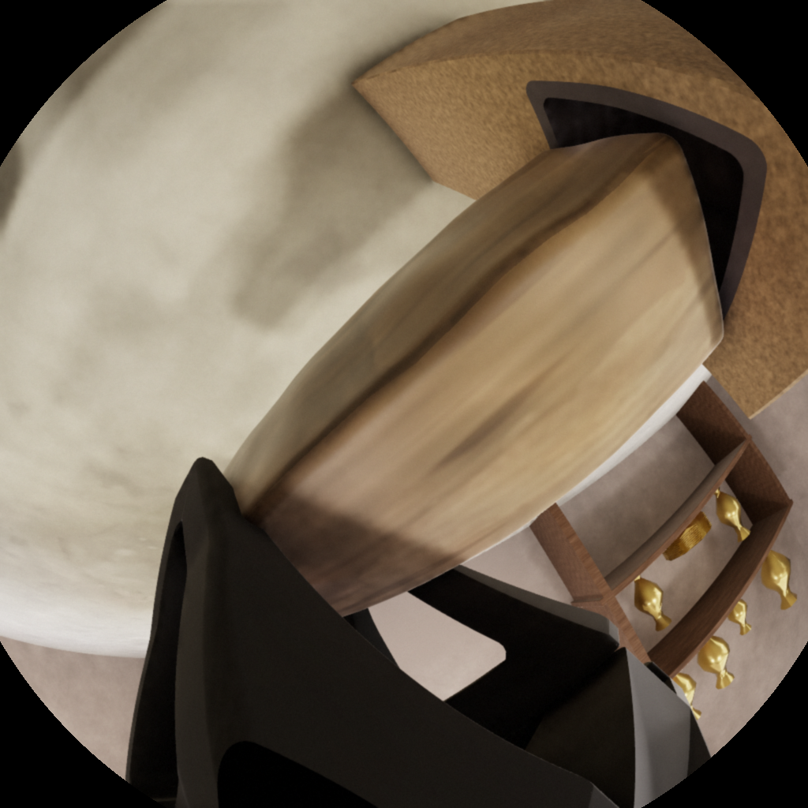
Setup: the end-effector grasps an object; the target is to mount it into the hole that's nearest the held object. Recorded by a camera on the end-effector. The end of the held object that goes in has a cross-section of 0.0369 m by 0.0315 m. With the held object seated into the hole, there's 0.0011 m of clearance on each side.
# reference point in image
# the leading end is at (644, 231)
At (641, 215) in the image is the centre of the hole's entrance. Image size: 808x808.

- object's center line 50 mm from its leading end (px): (429, 423)
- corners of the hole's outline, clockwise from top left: (537, 93), (749, 161), (701, 335), (586, 245)
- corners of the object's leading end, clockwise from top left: (544, 145), (680, 128), (728, 340), (620, 285)
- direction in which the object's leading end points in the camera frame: [0.72, -0.64, -0.27]
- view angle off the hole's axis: 53°

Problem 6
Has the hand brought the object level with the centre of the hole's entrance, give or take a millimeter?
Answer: yes
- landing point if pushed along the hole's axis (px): (646, 229)
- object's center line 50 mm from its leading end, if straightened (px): (429, 422)
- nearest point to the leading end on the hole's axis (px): (639, 217)

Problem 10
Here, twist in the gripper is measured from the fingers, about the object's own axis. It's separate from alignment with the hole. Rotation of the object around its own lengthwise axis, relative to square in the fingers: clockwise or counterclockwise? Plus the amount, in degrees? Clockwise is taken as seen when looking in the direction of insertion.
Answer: counterclockwise, 16°

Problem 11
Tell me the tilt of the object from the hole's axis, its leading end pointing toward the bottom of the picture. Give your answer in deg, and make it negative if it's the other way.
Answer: 0

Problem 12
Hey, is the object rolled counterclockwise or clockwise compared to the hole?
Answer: counterclockwise

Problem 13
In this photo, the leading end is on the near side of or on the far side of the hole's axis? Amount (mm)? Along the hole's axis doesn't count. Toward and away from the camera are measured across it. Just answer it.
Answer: far side, 1.9 mm

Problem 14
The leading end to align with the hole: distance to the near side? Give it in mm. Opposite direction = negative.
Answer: 1.9

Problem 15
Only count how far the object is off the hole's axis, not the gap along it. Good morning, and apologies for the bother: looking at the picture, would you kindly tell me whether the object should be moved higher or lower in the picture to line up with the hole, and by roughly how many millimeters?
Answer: Higher, by 2.2 mm

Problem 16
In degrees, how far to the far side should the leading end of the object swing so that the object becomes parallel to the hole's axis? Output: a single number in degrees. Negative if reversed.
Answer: 0
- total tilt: 1°
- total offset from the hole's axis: 2.9 mm
